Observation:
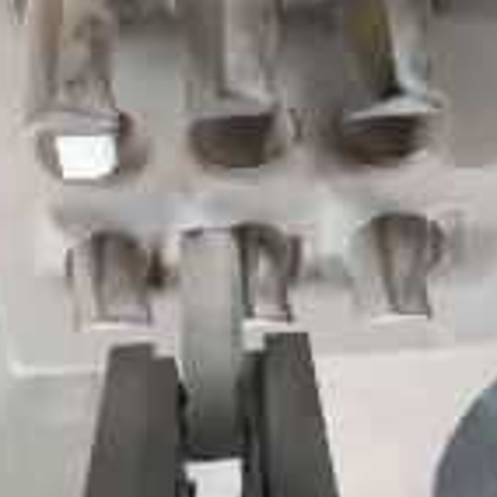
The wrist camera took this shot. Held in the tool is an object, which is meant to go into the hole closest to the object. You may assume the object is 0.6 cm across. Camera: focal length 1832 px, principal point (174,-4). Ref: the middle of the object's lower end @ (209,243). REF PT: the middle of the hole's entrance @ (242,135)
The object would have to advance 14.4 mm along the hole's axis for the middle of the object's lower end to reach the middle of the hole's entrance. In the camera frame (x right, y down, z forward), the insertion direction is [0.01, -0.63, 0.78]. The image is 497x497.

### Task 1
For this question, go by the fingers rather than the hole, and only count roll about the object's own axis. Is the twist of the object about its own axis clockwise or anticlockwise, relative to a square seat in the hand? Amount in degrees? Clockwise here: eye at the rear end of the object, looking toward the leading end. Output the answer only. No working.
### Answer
0°
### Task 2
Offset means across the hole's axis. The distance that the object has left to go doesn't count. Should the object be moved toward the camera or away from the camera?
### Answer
toward the camera
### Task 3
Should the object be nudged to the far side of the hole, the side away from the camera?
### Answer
No
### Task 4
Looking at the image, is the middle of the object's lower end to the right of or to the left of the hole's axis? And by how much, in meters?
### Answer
Left, 0.0037 m
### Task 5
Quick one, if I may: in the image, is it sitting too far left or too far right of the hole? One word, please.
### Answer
left
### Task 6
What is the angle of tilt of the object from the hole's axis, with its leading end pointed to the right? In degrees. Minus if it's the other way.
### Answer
-2
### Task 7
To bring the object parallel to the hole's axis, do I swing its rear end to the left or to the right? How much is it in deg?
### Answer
Left, 2°
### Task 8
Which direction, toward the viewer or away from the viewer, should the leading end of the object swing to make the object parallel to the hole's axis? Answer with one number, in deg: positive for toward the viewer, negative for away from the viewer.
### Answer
-10
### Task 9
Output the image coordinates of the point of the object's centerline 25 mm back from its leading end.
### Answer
(218,459)
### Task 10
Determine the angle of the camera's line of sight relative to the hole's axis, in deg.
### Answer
43°
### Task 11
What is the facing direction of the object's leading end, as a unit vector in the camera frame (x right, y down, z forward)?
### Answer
[-0.02, -0.75, 0.66]
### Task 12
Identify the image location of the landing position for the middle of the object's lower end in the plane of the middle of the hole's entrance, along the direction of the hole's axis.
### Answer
(208,149)
